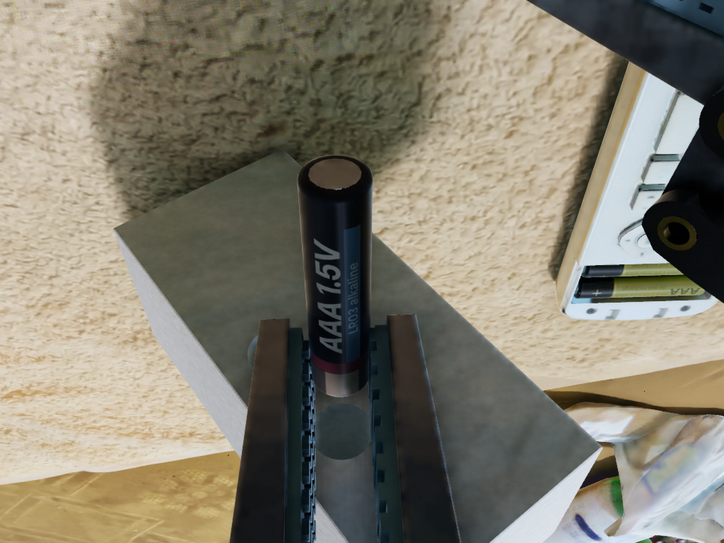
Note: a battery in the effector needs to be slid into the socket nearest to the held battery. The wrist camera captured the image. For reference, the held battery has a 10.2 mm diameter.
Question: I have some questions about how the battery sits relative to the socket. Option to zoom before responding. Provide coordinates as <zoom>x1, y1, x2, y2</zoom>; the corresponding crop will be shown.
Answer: <zoom>130, 190, 460, 520</zoom>
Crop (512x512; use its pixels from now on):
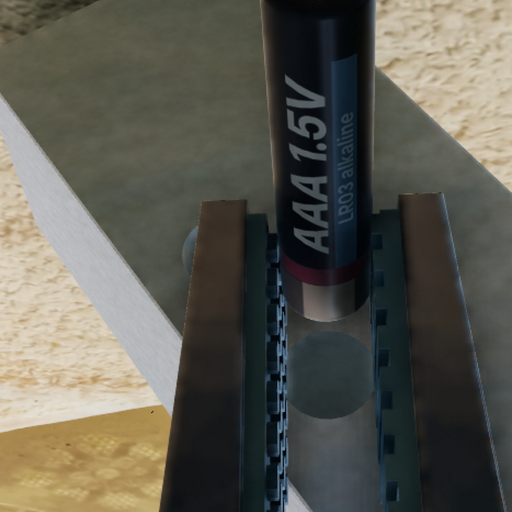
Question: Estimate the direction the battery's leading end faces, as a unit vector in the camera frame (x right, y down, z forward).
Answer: [0.00, 0.73, 0.68]
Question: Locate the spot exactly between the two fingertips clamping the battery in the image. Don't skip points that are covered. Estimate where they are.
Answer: (326, 278)
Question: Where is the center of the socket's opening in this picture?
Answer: (328, 373)
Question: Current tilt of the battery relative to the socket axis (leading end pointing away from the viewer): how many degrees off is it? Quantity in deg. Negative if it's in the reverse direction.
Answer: -6
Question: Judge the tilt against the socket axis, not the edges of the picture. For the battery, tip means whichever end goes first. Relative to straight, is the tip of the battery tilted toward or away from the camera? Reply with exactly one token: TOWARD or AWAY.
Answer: TOWARD
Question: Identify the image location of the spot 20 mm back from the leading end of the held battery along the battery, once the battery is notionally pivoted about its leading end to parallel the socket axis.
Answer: (322, 188)
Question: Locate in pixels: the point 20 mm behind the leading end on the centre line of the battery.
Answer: (323, 171)
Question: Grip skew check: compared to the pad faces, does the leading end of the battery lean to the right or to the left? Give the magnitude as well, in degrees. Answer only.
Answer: 1 degree left
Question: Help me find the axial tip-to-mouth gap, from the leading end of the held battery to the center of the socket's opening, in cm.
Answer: 1.93
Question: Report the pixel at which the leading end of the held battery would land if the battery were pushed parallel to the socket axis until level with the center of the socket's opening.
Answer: (329, 373)
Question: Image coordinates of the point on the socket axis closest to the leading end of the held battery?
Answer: (325, 294)
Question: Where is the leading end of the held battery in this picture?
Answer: (326, 293)
